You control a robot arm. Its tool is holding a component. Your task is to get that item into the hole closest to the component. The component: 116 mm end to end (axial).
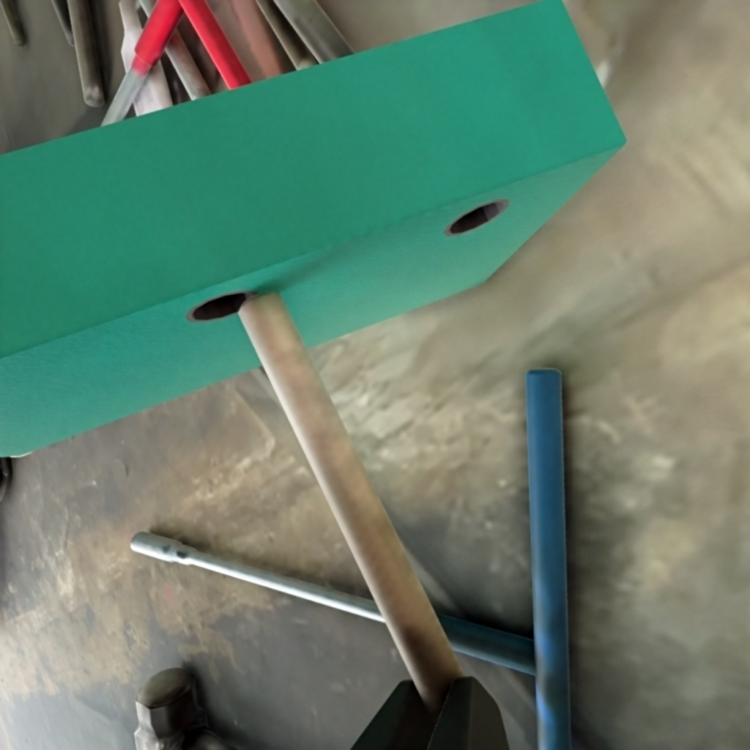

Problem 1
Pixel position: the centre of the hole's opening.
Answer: (223, 307)
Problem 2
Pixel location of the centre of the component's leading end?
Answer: (257, 299)
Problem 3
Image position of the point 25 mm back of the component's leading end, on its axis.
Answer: (307, 404)
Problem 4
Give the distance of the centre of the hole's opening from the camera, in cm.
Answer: 11.3 cm
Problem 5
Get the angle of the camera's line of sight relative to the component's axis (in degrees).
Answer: 73
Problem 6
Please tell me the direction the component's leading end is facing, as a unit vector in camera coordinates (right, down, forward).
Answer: [-0.44, -0.89, 0.07]
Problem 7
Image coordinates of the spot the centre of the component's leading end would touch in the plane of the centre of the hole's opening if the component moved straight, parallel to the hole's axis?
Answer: (256, 295)
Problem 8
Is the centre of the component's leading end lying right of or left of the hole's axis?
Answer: Right
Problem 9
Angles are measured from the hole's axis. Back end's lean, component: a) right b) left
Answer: a
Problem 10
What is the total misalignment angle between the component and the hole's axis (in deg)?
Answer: 4
